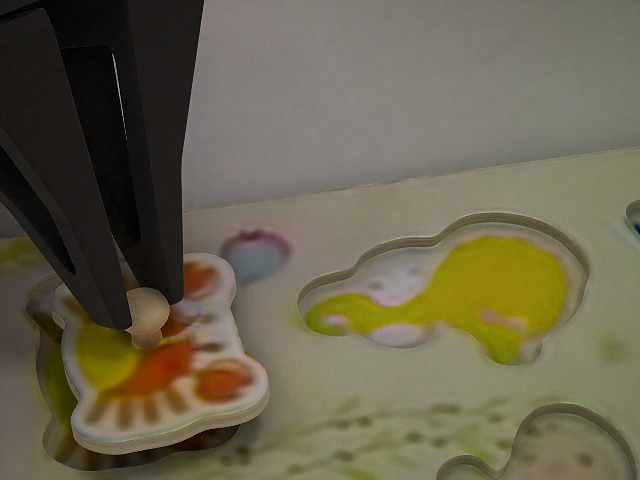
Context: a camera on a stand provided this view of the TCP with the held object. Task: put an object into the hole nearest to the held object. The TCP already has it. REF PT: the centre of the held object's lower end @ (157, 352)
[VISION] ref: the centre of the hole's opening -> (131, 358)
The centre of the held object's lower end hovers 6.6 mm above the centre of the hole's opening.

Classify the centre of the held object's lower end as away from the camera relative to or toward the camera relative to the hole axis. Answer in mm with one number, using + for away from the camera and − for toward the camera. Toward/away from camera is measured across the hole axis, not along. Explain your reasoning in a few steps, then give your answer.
Lower end at (157, 352), hole at (131, 358)
Gap along the axis ≈ 6.6 mm
Pushed straight in, it lands at (158, 371)
Its miss has a component of 14.1 px toward the camera
Scale that way ≈ 3.45 px/mm
Offset = 14.1 / 3.45 = 4.1 mm
Final answer: -4.1
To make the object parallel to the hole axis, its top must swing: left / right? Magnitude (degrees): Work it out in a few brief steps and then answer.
Lower end at (157, 352)
10 mm back along its center line: (152, 319)
If it were straight, that would be at (157, 324)
The difference has a component of 4.6 px left
At about 4.57 px/mm, that's 4.6 / 4.57 = 1.0 mm
Its top leans asin(1.0 / 10) = 6° that way, so its lower end points right
Final answer: 6 deg right
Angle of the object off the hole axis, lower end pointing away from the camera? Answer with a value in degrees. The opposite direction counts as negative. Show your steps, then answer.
If it were straight, the object would be seen about 39° from end-on
It's seen about 48° from end-on
Its top leans 48 - 39 = 9° away from the camera, so its lower end points toward the camera
Final answer: -9
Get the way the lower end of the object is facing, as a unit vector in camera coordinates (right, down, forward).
[0.07, 0.77, 0.63]
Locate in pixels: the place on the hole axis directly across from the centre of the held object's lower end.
(130, 339)
